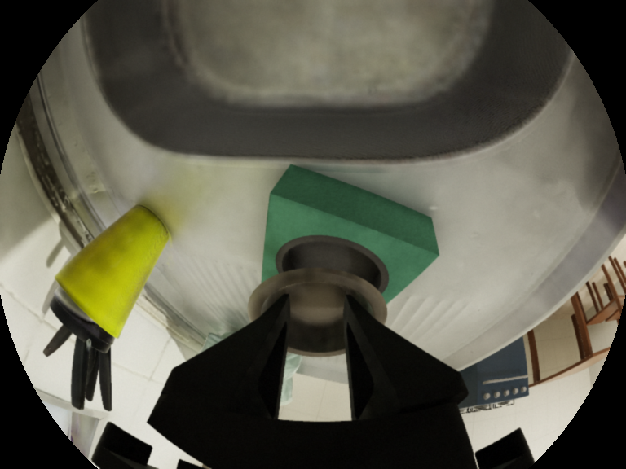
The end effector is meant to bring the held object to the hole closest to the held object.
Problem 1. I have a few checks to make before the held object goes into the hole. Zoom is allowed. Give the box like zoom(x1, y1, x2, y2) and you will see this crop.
zoom(260, 200, 450, 390)
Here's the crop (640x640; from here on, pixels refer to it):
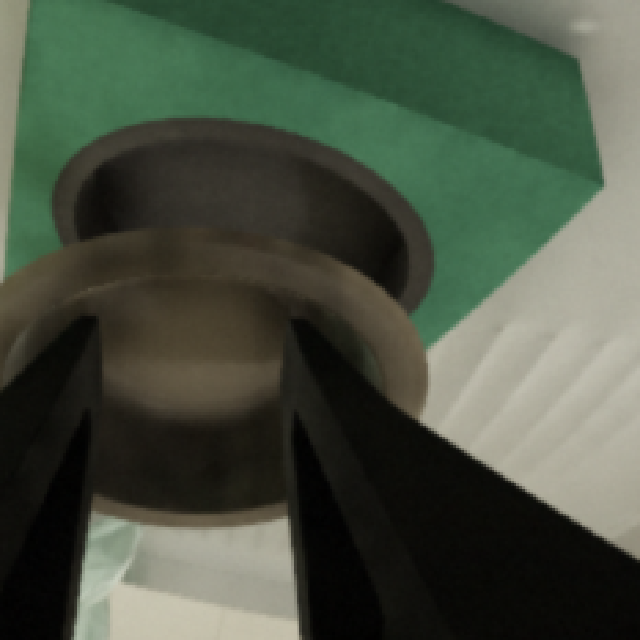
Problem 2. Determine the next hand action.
Swing the held object's back end 9 deg left and 18 deg farther from the camera, pivoting on its leading end. Shift the held object 4 mm right and 10 mm closer to the camera. Then push it straight in.
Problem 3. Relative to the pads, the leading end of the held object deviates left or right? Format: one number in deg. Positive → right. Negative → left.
1
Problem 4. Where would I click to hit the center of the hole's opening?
(237, 259)
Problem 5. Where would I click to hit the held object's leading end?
(194, 333)
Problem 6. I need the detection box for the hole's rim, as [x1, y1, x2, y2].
[73, 138, 409, 343]
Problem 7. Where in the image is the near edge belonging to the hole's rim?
(267, 146)
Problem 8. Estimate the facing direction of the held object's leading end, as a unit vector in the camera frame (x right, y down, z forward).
[0.05, -0.48, 0.88]
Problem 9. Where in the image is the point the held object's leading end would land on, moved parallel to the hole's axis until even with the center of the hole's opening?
(208, 283)
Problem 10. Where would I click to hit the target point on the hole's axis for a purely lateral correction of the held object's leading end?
(224, 311)
